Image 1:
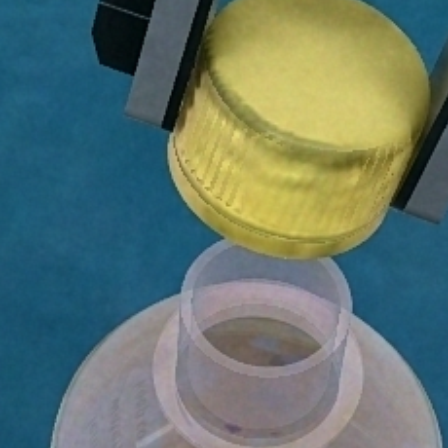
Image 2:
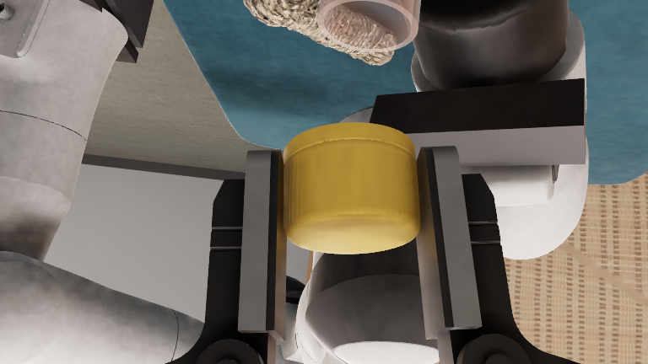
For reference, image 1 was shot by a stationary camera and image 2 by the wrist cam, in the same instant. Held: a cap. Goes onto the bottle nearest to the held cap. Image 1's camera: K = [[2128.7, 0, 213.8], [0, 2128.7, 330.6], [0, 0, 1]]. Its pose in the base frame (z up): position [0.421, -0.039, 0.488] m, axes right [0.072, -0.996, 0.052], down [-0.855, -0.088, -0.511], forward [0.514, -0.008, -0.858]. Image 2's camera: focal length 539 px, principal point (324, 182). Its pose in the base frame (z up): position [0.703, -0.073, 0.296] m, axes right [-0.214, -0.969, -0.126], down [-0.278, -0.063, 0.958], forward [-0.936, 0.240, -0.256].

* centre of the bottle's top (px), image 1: (266, 302)
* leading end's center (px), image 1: (280, 167)
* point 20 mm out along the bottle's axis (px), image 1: (276, 226)
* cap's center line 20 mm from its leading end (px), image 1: (319, 65)
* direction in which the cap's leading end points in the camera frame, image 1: [-0.22, 0.58, 0.78]
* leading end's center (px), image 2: (349, 154)
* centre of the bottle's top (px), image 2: (367, 27)
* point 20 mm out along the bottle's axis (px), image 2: (358, 100)
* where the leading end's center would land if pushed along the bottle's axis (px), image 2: (364, 26)
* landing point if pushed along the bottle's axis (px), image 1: (262, 300)
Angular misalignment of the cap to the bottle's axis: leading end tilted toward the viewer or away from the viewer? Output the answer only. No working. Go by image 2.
away
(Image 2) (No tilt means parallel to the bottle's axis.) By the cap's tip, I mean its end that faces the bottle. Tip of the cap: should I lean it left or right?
Right.
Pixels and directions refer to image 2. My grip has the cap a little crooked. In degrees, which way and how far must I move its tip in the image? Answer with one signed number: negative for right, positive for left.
-8°
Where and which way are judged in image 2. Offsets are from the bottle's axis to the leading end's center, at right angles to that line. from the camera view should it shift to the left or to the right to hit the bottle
to the right
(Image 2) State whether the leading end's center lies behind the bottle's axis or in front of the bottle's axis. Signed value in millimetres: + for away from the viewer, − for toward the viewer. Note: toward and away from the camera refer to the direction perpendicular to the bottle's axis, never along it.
-0.1
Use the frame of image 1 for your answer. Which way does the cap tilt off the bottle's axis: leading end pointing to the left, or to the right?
left
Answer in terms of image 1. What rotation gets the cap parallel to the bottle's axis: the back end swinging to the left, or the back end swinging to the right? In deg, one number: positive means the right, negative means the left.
-9
